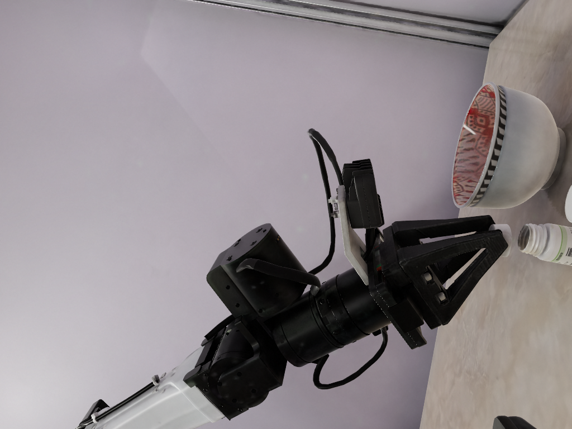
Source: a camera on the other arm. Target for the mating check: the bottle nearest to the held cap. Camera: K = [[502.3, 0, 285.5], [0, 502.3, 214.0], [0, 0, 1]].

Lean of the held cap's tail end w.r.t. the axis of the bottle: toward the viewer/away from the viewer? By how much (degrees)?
Away, 3°
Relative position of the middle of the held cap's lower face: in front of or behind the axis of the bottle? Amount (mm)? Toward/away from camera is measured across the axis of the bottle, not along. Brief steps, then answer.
Leading end at [506, 240], bottle at [523, 237]
Gap along the axis ≈ 9.4 mm
Pushed straight on, it lands at [518, 242]
Its miss has a component of 4.1 px away from the viewer
Scale that way ≈ 0.51 px/mm
Offset = 4.1 / 0.51 = 8.0 mm
Answer: Behind, 8.0 mm
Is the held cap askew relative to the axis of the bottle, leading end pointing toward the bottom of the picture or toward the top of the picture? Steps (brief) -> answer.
Leading end at [506, 240]
10 mm back along its center line: [493, 240]
If it were straight, that would be at [493, 238]
The difference has a component of 2.0 px toward the bottom of the picture
At about 1.26 px/mm, that's 2.0 / 1.26 = 1.6 mm
Its tail end leans asin(1.6 / 10) = 9° that way, so its leading end points toward the top of the picture
Answer: Up
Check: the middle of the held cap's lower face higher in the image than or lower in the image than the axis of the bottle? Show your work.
Leading end at [506, 240], bottle at [523, 237]
Gap along the axis ≈ 9.4 mm
Pushed straight on, it lands at [518, 242]
Its miss has a component of 6.0 px toward the bottom of the picture
Scale that way ≈ 1.28 px/mm
Offset = 6.0 / 1.28 = 4.7 mm
Answer: Lower
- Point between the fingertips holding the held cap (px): [497, 230]
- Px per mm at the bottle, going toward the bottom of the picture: 1.3
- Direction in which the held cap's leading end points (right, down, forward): [0.99, 0.03, -0.12]
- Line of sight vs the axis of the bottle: 69°
